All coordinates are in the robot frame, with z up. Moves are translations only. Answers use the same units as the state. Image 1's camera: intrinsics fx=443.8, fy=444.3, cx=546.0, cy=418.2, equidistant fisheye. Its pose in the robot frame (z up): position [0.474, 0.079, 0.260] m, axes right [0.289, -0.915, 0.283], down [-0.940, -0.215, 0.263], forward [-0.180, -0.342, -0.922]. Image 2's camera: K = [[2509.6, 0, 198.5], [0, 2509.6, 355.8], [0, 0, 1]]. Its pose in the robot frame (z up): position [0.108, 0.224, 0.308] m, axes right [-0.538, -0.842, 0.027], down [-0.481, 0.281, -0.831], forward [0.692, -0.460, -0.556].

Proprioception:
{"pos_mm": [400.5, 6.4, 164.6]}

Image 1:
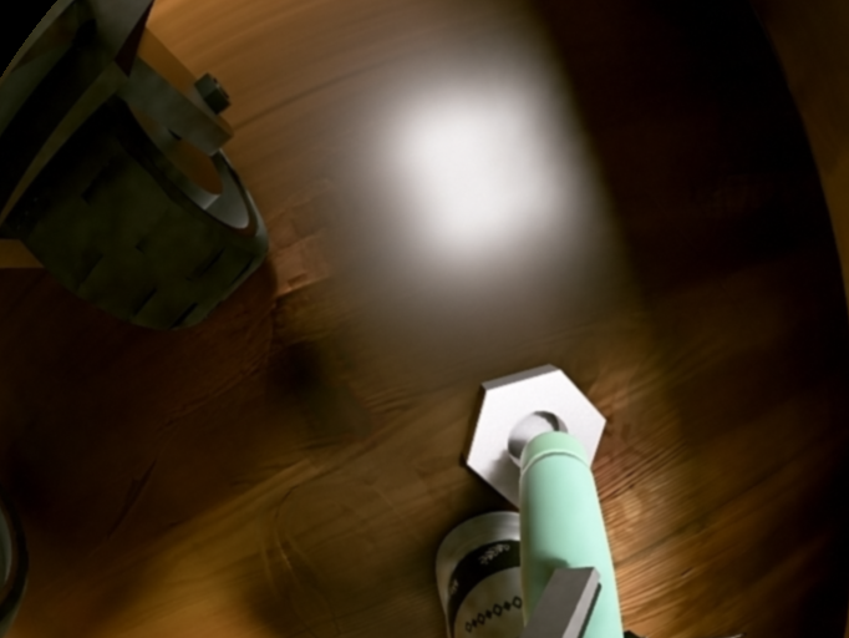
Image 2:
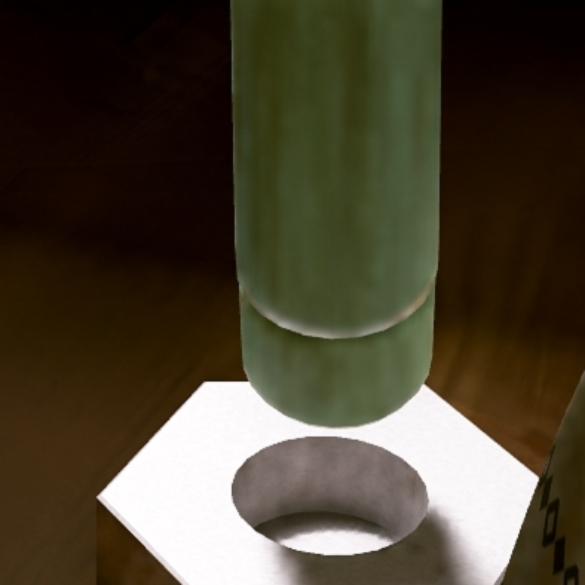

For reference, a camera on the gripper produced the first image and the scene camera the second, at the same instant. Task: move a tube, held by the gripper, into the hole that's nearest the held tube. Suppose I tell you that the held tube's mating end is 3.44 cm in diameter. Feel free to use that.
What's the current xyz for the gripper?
[400.5, 6.4, 164.6]
